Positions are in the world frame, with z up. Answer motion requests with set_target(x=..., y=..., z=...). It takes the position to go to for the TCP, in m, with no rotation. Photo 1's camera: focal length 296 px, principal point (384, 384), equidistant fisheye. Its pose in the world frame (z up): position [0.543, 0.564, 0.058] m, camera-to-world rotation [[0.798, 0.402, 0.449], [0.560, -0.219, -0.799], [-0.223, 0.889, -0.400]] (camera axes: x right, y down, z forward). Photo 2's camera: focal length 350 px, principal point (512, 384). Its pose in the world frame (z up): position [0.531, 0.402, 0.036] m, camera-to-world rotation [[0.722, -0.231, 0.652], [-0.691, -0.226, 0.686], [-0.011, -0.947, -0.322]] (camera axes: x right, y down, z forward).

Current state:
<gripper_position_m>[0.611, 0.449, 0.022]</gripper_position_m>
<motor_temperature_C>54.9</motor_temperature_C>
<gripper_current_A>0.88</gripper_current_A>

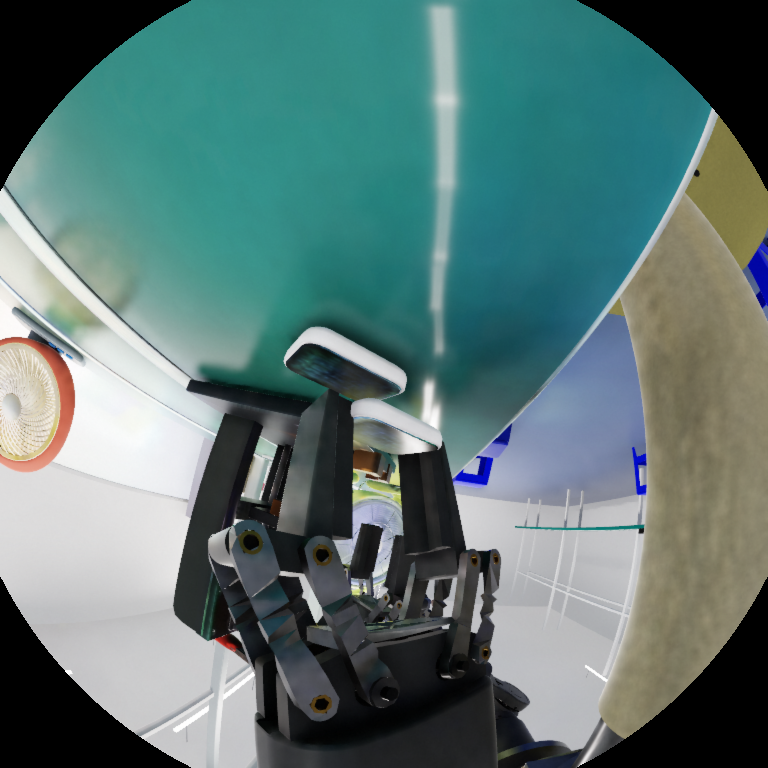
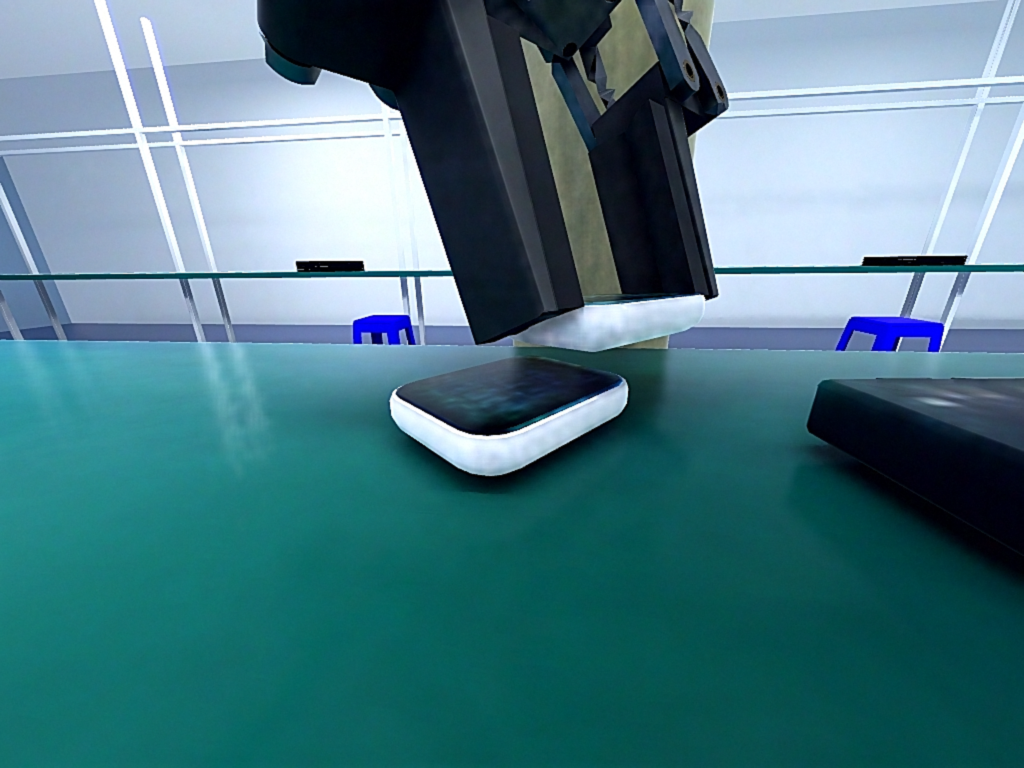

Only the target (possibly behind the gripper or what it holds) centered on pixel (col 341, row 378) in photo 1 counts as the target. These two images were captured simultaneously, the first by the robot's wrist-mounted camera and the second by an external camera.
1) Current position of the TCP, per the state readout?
[0.611, 0.449, 0.022]

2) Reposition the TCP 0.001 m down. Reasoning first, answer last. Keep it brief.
Now at [0.611, 0.449, 0.022]
Move by [0.000, 0.000, -0.001]
x: 0.611 + 0.000 = 0.611
y: 0.449 + 0.000 = 0.449
z: 0.022 - 0.001 = 0.021
Answer: set_target(x=0.611, y=0.449, z=0.021)
